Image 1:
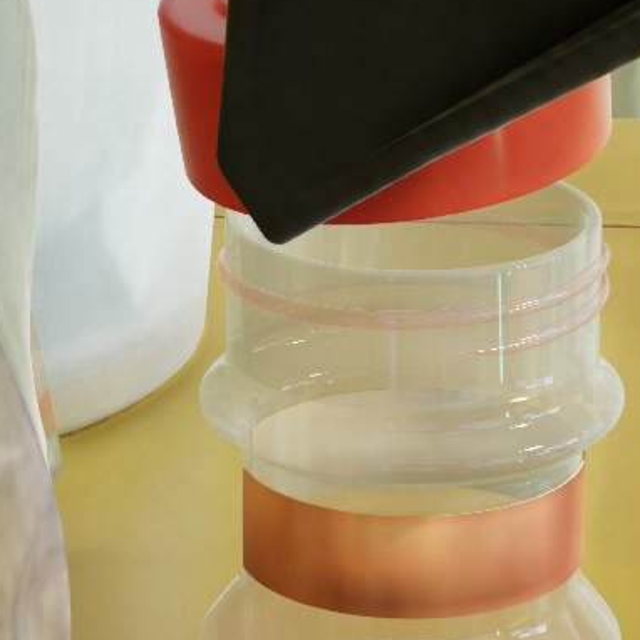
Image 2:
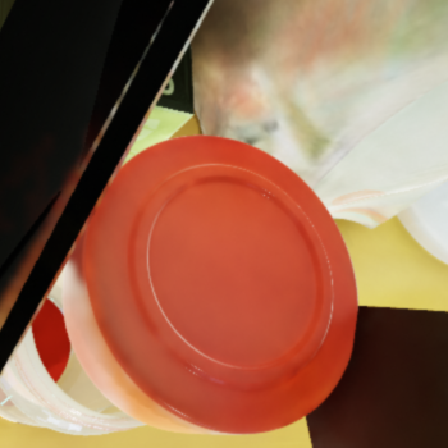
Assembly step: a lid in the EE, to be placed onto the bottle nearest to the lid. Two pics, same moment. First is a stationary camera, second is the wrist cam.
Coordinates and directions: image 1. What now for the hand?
Swing the lid's tail end 6.4 degrees to the right and 3.2 degrees away from the viewer, pivoting on its leading end. Shift the lid 2 mm to the right and 10 mm toward the viewer. Then guide it straight on.
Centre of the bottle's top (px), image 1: (413, 211)
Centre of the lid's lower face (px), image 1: (398, 145)
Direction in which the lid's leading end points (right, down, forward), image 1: [0.09, 0.92, 0.37]
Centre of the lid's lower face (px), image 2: (188, 297)
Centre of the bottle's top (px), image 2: (134, 310)
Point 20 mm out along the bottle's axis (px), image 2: (179, 296)
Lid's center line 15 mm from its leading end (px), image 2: (222, 277)
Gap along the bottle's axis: 5 mm
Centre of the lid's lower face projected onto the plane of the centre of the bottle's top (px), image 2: (176, 301)
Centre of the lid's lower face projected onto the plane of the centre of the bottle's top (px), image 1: (398, 186)

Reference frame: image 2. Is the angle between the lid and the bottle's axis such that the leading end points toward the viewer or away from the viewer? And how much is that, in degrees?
1.4 degrees away
